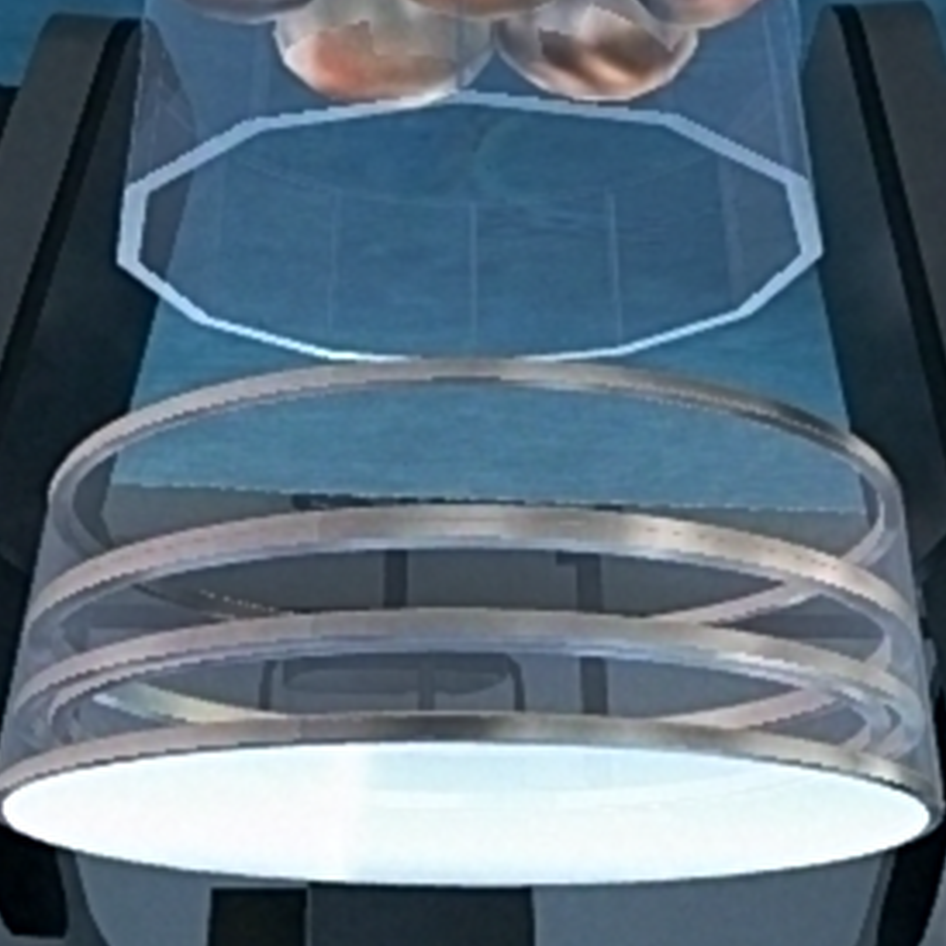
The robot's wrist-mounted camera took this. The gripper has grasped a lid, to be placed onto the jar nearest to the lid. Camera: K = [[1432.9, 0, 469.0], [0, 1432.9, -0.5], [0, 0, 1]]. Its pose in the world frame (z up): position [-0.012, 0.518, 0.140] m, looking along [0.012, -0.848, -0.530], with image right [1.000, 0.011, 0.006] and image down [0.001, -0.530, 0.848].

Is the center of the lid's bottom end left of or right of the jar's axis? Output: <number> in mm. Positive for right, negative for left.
0
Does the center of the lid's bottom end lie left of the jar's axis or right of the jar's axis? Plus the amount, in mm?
0 mm
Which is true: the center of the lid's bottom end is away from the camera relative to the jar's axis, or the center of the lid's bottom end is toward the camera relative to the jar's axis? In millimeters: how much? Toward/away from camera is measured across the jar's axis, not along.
Away, 5 mm
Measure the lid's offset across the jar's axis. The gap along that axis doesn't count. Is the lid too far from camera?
Yes
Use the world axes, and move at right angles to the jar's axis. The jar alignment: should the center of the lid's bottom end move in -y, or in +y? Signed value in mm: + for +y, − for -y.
5
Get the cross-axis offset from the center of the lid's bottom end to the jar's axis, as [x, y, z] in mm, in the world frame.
[-0.4, 4.9, 0.0]
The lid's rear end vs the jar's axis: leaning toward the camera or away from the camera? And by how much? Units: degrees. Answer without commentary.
Toward, 5°
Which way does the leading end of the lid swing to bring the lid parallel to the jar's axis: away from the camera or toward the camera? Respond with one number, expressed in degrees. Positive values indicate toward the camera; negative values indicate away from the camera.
5
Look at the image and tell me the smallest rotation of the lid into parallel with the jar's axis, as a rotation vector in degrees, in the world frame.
[5, 1, 0]
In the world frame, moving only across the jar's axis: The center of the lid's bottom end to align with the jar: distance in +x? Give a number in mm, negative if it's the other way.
0
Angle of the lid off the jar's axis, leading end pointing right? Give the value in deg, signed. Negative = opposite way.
1
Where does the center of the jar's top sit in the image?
(469, 257)
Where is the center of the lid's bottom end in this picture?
(475, 523)
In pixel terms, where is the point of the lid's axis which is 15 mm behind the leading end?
(474, 777)
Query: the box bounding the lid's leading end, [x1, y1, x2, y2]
[50, 352, 900, 630]
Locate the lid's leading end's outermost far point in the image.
(475, 630)
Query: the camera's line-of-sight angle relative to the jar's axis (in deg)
68°
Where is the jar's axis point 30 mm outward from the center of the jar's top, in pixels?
(472, 740)
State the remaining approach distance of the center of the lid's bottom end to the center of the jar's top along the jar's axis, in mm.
17 mm
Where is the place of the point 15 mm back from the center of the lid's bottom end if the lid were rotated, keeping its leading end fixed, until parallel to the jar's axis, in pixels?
(477, 780)
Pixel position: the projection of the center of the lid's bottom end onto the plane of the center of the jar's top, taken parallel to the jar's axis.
(473, 283)
